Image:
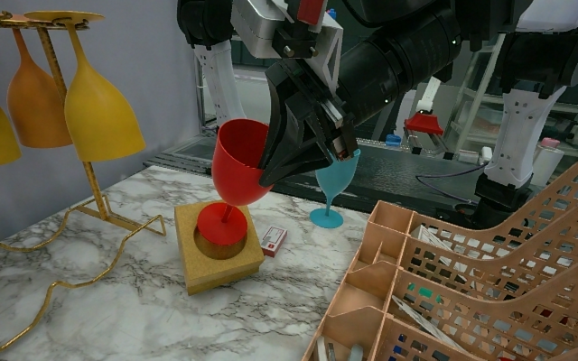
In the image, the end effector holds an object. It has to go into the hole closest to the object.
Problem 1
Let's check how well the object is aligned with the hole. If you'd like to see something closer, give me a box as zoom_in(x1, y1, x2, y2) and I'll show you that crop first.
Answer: zoom_in(90, 50, 310, 270)
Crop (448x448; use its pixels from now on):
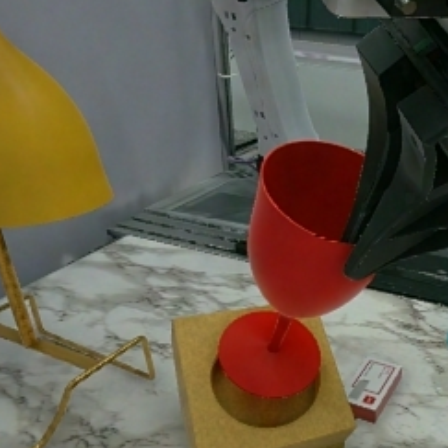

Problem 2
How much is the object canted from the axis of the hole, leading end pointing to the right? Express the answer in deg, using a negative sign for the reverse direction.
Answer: 0

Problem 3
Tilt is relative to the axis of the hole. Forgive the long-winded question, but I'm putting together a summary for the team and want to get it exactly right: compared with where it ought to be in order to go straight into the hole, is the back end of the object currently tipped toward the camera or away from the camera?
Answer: Away

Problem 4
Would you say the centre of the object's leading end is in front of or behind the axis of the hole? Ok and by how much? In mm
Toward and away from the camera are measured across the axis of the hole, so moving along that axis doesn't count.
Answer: 12.6 mm behind

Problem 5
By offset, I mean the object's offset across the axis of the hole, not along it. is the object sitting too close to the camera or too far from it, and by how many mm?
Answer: too far from the camera, 12.6 mm
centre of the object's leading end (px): (271, 352)
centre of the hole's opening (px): (267, 375)
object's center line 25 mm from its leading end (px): (278, 334)
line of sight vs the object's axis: 35 degrees
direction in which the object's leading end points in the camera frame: [-0.39, 0.65, 0.66]
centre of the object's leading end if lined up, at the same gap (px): (270, 369)
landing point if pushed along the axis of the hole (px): (268, 359)
